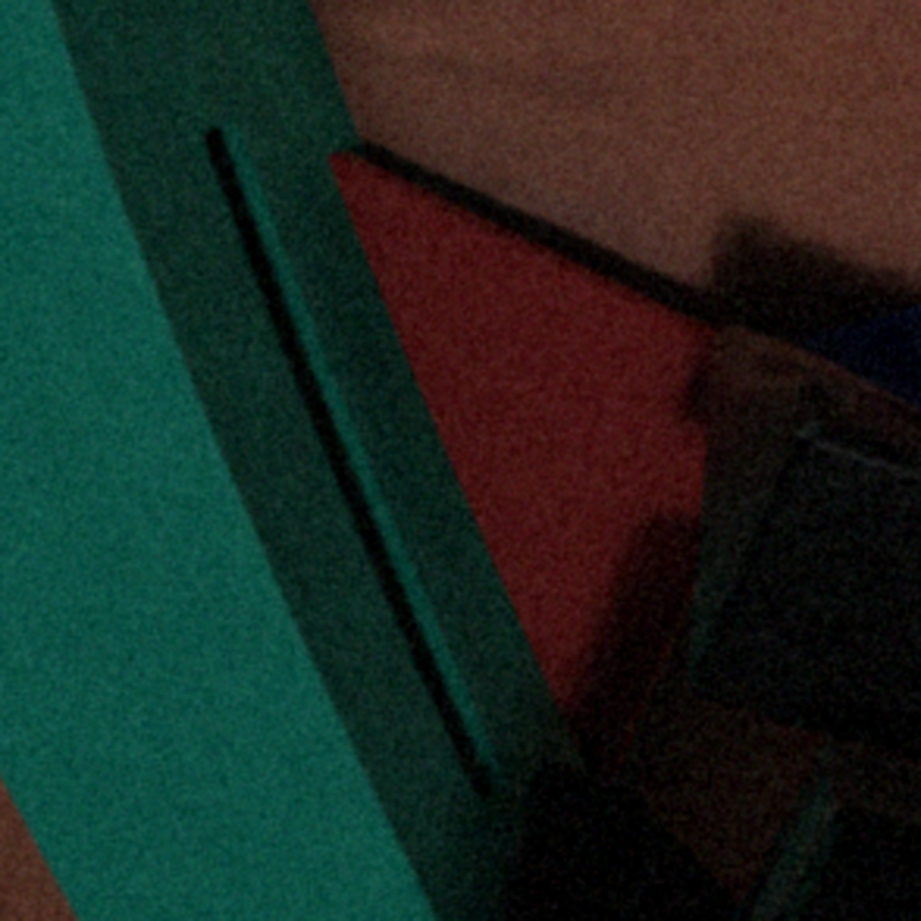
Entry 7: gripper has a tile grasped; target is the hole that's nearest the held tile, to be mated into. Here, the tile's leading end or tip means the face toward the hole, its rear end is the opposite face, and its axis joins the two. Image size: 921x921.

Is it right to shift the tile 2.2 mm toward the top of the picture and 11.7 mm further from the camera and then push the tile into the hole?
No. That move goes the wrong way. Tilt the tile's rear end 3.8 degrees toward the bottom of the picture and 6.7 degrees further from the camera, pivoting on its leading end. Roll it 7.3 degrees anticlockwise, as seen from its rear end. Shift the tile 2.2 mm toward the top of the picture and 11.7 mm nearer to the camera. Then slide it straight in.

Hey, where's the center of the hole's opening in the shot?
(359, 487)

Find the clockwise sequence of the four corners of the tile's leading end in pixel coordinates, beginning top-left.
(325, 159), (343, 155), (607, 777), (594, 791)

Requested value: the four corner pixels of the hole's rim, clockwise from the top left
(200, 132), (235, 119), (510, 787), (489, 825)

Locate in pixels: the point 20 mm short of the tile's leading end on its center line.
(605, 431)

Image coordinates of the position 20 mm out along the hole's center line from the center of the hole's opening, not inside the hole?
(512, 448)

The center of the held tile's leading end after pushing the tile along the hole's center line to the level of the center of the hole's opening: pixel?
(408, 494)

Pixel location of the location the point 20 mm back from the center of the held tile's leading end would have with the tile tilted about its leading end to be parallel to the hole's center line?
(616, 440)

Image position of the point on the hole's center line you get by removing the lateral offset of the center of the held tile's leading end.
(419, 472)

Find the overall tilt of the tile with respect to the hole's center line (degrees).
7.7 degrees
